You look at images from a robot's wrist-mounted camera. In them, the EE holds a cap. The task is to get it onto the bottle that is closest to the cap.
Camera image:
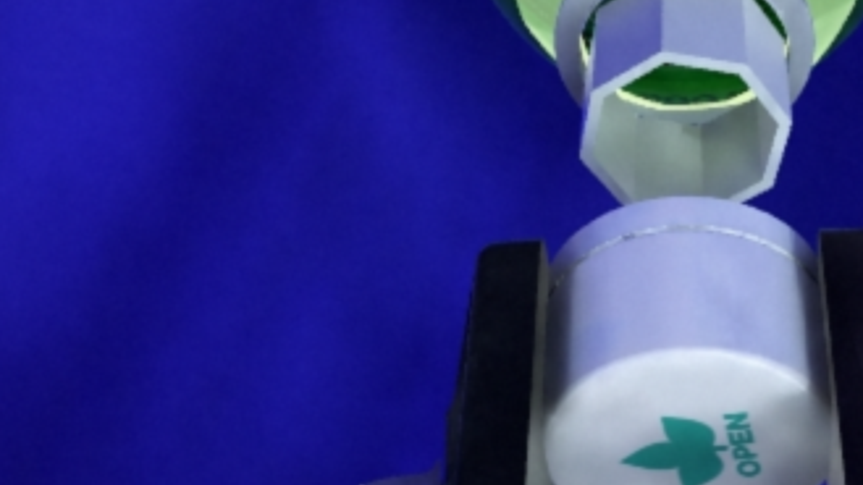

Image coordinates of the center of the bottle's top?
[684, 139]
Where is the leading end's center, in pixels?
[685, 294]
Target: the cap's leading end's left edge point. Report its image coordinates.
[544, 297]
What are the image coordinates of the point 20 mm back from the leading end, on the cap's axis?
[690, 447]
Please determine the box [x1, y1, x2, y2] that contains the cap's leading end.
[544, 193, 824, 383]
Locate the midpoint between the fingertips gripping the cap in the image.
[686, 290]
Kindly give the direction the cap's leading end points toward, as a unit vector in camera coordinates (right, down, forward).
[-0.02, -0.73, 0.69]
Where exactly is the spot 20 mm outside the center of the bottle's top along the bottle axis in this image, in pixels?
[685, 255]
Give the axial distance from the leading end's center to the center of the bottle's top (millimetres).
21 mm
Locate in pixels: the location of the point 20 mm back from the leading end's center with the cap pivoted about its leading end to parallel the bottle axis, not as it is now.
[686, 436]
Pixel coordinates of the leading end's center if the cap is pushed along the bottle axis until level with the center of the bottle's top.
[684, 170]
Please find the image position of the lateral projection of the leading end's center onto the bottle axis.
[686, 263]
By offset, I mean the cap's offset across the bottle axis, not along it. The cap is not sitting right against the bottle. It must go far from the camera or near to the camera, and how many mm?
Near to the camera, by 4 mm.
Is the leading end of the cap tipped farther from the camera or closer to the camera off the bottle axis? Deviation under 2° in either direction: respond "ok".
closer
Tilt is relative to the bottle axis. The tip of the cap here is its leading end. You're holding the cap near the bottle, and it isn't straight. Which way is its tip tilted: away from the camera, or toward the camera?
toward
